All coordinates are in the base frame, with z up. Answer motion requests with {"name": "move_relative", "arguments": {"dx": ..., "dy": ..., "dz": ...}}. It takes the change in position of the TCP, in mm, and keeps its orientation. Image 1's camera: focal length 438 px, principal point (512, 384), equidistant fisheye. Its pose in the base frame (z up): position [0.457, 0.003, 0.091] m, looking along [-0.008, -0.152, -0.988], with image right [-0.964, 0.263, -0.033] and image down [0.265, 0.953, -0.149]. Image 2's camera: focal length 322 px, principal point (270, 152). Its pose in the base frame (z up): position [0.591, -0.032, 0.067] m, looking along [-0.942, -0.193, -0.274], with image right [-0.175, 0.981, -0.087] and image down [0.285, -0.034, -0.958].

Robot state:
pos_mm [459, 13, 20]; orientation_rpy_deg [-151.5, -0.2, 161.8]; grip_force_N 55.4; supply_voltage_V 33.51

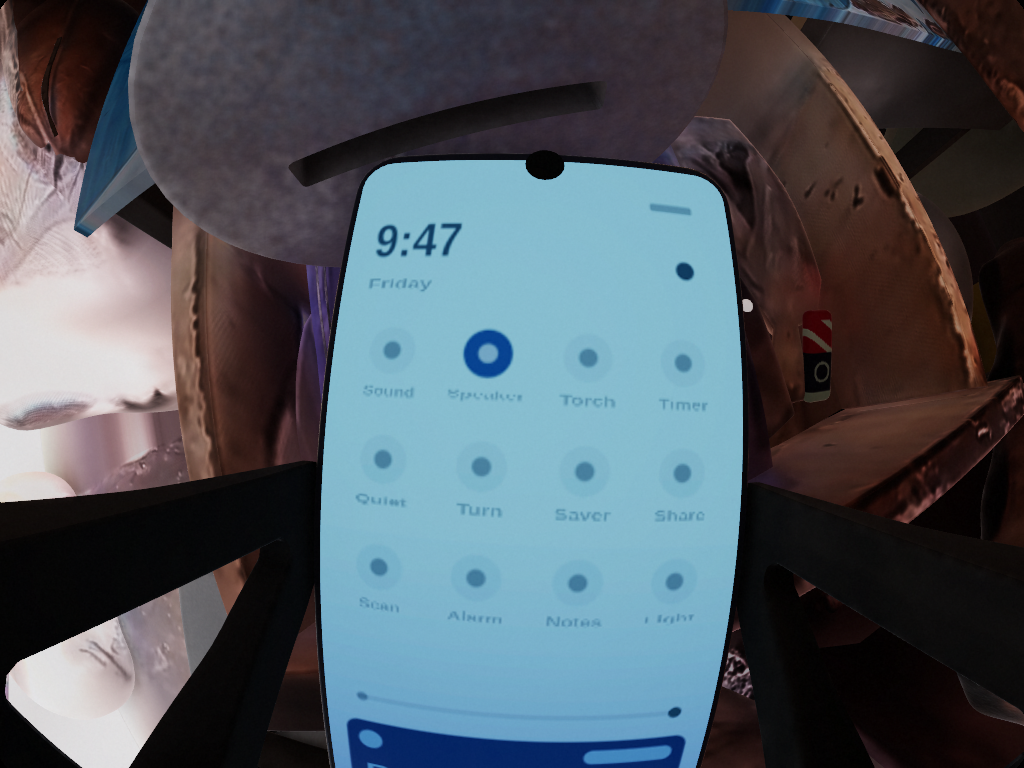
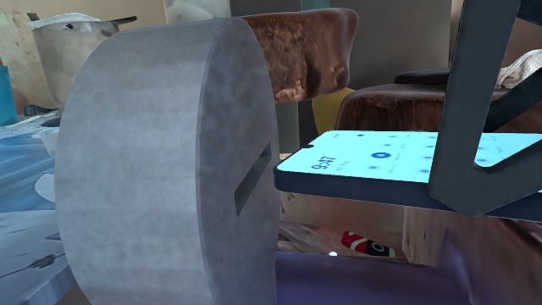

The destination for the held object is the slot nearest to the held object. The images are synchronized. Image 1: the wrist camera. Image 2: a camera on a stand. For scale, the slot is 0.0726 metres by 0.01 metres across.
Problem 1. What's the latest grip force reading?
55.4 N

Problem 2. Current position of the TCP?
[459, 13, 20]

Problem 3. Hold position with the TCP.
{"name": "move_relative", "arguments": {"dx": 0, "dy": 0, "dz": 0}}
